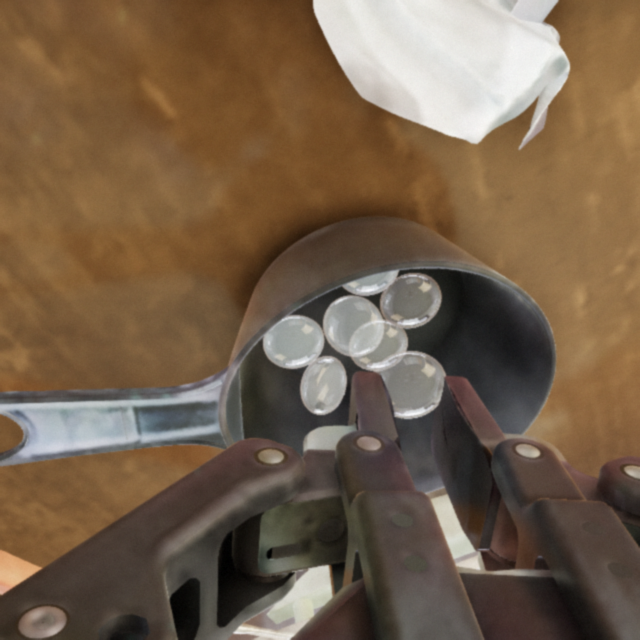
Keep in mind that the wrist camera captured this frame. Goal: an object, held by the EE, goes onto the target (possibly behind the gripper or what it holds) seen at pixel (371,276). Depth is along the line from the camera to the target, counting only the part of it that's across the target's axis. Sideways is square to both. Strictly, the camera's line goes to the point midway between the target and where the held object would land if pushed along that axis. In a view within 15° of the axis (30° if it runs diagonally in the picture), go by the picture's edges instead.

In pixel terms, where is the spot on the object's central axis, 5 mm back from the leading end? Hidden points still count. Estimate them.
(409, 388)
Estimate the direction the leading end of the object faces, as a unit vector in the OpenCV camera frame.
[-0.01, -0.51, 0.86]
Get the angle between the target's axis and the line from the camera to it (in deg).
36 degrees
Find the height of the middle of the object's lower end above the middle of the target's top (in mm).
32.8 mm
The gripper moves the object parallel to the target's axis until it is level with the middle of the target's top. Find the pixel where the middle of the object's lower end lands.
(377, 303)
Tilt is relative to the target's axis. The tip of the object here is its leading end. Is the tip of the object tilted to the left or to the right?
The tip is tilted to the right.
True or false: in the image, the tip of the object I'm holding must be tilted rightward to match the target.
False
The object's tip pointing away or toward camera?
away
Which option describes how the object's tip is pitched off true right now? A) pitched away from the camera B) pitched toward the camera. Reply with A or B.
A
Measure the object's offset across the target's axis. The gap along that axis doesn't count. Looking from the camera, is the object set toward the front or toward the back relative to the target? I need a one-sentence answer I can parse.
It is set toward the back.
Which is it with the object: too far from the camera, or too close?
Too far from the camera, 9.7 mm.
